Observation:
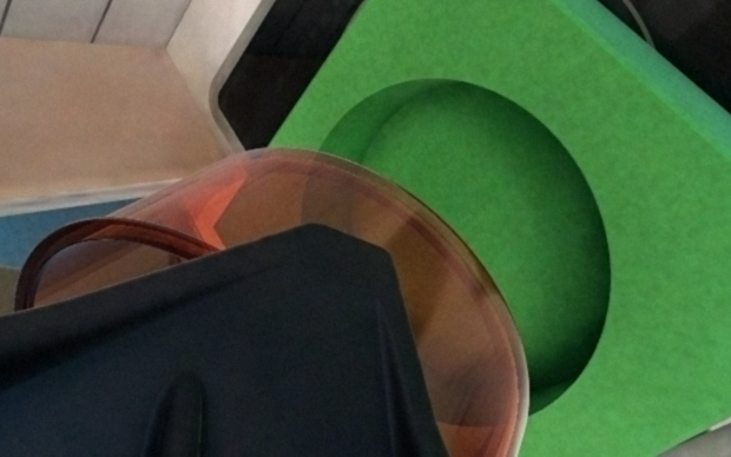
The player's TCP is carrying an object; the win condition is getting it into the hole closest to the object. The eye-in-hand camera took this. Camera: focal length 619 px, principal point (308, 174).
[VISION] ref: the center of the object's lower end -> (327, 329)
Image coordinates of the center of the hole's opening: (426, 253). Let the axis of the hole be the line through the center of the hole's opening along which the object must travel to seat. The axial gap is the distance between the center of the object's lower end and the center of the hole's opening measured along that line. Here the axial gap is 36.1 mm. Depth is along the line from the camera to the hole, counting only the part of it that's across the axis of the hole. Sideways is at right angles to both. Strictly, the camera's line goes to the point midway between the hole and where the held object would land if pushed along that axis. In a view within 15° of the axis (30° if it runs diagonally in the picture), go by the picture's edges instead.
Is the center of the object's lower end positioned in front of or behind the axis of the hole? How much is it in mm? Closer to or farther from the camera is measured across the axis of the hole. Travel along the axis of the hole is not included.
4 mm behind

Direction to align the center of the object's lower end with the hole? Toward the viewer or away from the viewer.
Toward

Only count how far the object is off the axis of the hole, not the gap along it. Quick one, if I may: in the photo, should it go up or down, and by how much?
Up, 8 mm

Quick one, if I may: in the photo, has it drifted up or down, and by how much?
Down, 8 mm
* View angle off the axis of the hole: 34.1 deg
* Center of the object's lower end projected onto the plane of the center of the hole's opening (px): (424, 288)
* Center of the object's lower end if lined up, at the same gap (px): (328, 286)
